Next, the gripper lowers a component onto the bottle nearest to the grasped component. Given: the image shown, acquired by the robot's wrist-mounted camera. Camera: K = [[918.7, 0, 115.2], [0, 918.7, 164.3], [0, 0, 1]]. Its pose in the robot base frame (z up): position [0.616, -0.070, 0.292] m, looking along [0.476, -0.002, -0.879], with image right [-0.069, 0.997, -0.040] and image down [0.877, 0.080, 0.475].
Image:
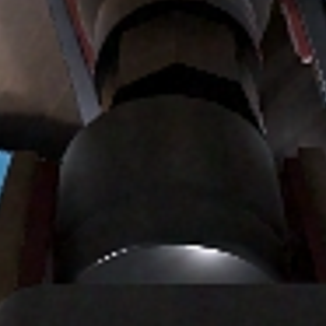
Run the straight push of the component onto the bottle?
Not yet. Swing the component's tail end 11° nearer to the camera, pivoting on its leading end. Shift the component 2.2 mm to the right and 1.9 mm nearer to the camera. Then push it straight on.
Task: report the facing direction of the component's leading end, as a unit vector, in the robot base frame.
[-0.18, -0.04, -0.98]
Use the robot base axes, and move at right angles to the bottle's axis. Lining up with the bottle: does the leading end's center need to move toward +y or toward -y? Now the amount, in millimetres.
+y, 2.0 mm
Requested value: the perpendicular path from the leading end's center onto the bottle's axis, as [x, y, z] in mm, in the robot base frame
[-2.2, 2.0, 0.0]
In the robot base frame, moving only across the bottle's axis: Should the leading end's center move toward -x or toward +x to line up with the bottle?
-x
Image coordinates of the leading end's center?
[166, 184]
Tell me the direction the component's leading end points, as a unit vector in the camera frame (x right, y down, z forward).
[0.01, -0.63, 0.78]
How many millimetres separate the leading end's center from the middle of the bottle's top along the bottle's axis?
10.0 mm
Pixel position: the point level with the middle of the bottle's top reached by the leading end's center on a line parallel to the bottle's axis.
[166, 152]
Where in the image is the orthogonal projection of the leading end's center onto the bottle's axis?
[181, 171]
